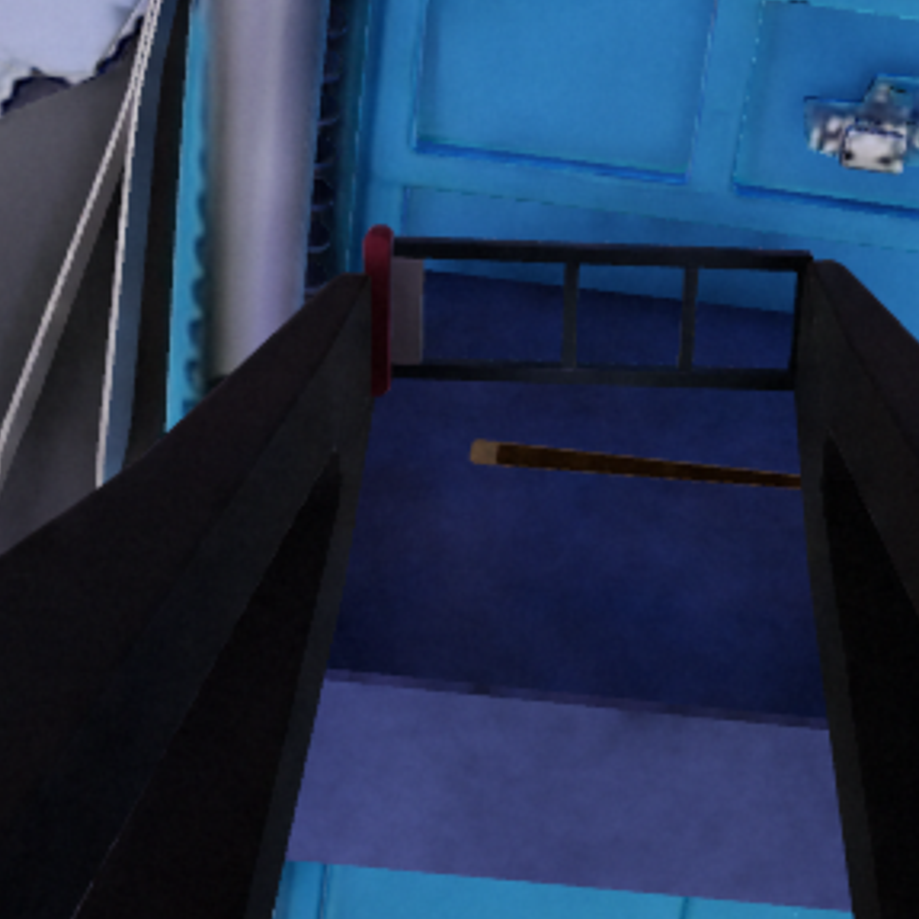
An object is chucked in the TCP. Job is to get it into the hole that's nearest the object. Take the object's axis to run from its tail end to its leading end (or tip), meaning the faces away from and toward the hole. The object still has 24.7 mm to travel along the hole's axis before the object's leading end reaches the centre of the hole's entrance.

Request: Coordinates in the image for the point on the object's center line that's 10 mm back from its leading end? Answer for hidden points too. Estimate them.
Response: (588, 300)

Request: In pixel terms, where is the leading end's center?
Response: (584, 397)

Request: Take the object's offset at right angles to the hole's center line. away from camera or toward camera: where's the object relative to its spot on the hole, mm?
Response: toward camera, 23.3 mm

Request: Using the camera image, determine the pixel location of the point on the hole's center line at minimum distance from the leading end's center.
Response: (706, 285)

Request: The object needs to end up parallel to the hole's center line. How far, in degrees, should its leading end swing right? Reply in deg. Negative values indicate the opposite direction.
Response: -5

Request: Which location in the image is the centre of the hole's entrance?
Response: (674, 473)

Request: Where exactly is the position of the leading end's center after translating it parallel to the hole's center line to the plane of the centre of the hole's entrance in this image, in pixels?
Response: (552, 615)
